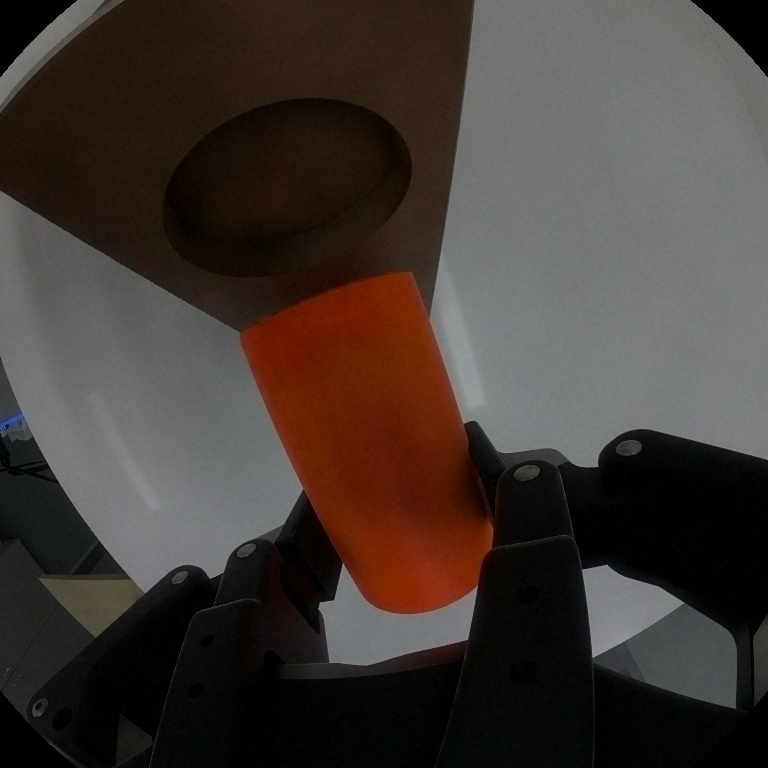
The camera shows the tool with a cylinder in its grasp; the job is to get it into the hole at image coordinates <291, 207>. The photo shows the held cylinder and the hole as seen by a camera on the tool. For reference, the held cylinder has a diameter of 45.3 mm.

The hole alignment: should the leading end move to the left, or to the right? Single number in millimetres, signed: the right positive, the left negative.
-0.7
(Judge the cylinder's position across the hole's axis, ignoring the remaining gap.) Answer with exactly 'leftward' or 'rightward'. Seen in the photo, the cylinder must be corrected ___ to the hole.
leftward
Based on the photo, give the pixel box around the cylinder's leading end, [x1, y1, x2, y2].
[238, 269, 411, 337]
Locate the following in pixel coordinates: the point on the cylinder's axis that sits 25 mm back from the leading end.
(360, 397)
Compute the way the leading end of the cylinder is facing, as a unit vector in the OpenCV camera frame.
[-0.34, -0.92, -0.18]
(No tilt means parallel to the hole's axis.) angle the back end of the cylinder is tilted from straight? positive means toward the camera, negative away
-18°
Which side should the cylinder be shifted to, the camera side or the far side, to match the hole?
The camera side, 28.0 mm.
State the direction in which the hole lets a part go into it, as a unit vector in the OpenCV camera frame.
[-0.33, -0.93, 0.14]
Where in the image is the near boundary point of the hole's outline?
(261, 105)
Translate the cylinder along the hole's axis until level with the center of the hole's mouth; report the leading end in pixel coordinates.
(315, 274)
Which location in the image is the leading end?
(325, 304)
